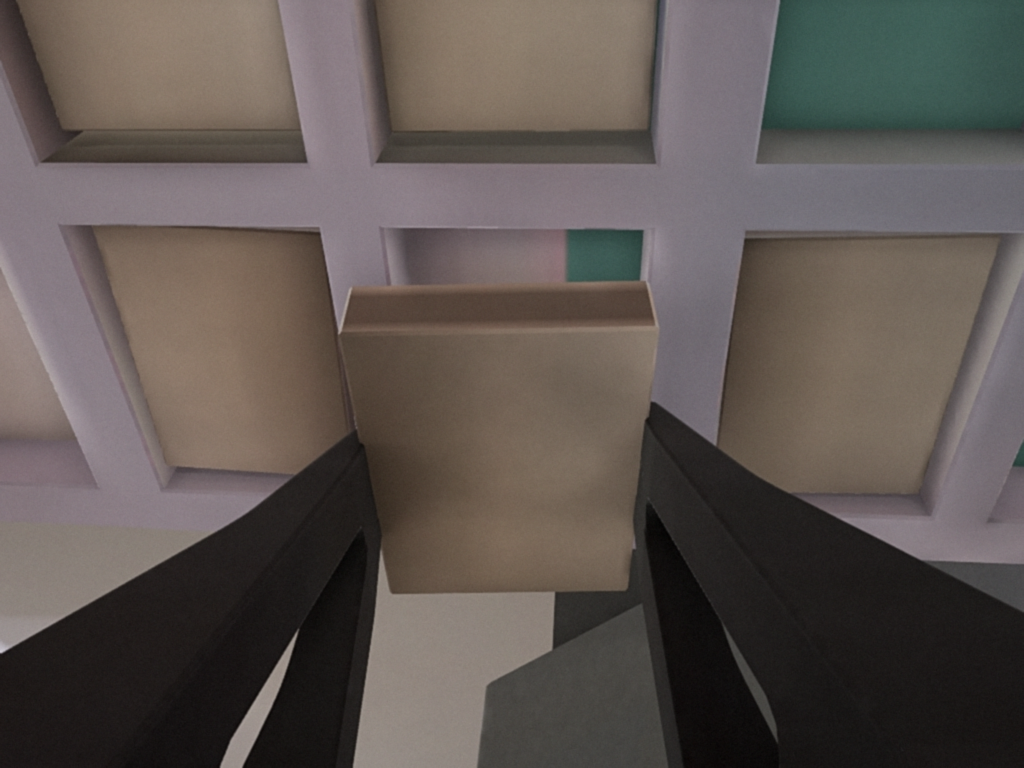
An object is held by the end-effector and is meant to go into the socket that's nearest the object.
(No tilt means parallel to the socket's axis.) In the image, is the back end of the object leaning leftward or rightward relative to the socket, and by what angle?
Rightward, 5.0°
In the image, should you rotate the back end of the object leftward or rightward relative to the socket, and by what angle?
Leftward, 5.0°
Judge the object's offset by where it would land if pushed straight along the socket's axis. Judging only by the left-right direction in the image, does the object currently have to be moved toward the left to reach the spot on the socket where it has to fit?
No
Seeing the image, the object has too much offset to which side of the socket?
The left
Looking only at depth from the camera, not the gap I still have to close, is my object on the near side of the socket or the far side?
It's on the near side.
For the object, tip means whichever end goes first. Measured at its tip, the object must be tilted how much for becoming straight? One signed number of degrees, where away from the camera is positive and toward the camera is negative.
+4.4°
